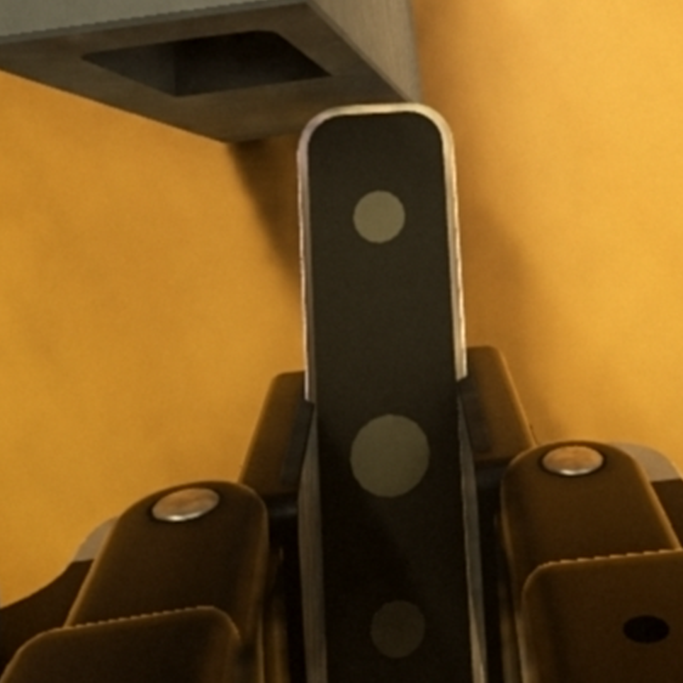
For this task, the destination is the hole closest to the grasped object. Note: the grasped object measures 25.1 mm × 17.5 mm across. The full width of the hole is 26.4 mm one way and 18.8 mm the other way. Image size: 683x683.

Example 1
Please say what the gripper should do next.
Tilt the grasped object's back end 3 degrees right and 6 degrees to the near side, pivoting on its leading end. Twist it 9 degrees counterclockwise, as seen from its back end. Shift the grasped object 17 mm left and 17 mm to the near side. Then slide it straight in.
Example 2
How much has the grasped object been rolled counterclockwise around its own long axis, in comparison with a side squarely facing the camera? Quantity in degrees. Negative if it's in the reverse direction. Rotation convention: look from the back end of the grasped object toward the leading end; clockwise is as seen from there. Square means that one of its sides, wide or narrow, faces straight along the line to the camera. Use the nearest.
1
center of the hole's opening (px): (217,66)
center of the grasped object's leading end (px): (376,110)
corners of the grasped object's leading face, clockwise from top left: (307,106), (439,99), (431,113), (323,119)
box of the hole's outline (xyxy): [69, 27, 333, 97]
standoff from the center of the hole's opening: 4 mm
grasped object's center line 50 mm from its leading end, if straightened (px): (420,542)
